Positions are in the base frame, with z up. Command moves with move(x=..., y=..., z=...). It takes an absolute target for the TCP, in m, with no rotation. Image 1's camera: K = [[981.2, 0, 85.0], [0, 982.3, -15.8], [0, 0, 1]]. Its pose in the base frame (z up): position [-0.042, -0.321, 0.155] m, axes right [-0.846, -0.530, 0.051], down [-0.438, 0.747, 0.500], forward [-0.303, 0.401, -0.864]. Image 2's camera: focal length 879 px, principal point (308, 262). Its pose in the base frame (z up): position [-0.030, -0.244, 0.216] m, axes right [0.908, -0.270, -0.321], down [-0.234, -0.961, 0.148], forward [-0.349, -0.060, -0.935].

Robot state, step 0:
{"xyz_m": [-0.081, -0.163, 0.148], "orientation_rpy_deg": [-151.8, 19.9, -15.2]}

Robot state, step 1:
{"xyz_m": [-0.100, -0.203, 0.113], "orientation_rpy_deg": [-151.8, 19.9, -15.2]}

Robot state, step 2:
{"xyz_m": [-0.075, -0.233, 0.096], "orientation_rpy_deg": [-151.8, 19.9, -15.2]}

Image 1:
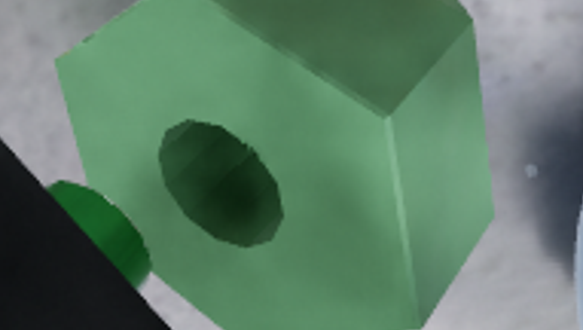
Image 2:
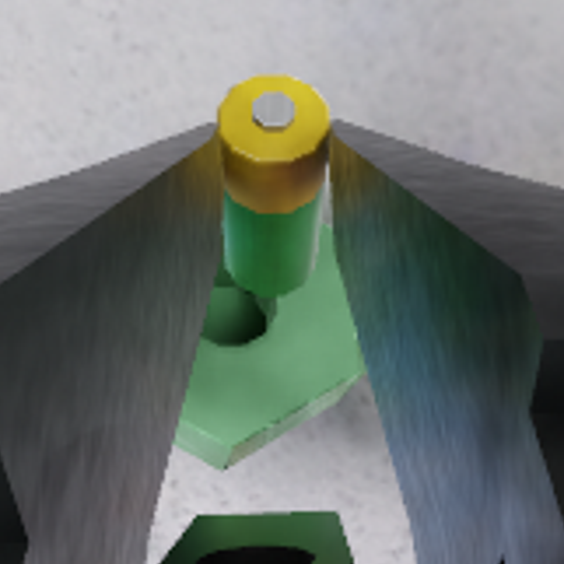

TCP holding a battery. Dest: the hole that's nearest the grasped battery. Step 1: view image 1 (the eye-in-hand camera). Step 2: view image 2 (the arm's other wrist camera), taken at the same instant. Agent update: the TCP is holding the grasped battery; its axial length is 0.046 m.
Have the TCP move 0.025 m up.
move(x=-0.075, y=-0.233, z=0.121)
